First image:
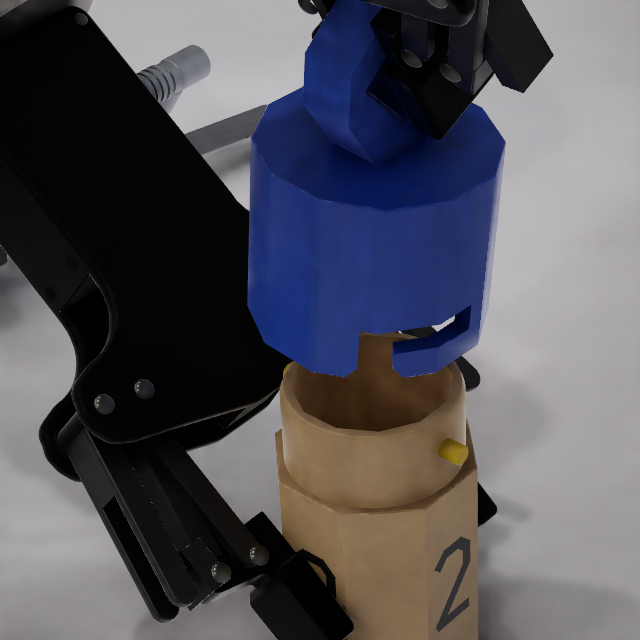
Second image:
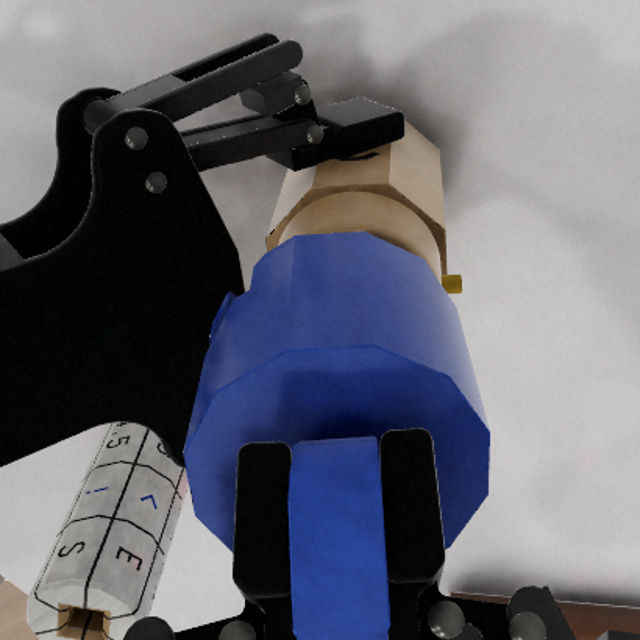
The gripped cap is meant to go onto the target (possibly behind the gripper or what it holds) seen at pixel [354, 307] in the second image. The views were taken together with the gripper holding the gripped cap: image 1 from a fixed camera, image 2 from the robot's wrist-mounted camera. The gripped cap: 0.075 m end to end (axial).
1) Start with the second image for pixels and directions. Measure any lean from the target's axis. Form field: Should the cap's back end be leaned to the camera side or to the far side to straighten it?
The back end should be leaned 3° to the far side.
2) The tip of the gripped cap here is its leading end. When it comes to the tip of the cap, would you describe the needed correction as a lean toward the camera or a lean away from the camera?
Toward
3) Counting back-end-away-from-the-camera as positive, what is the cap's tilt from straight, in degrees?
-3 degrees
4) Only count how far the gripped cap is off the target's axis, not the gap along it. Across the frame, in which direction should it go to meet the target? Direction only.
right
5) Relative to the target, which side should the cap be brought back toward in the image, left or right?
Right
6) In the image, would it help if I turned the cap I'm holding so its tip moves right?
Yes
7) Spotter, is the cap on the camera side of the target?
Yes
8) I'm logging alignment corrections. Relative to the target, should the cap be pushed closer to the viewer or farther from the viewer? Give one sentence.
It should be pushed farther from the viewer.
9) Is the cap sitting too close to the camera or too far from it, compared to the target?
Too close
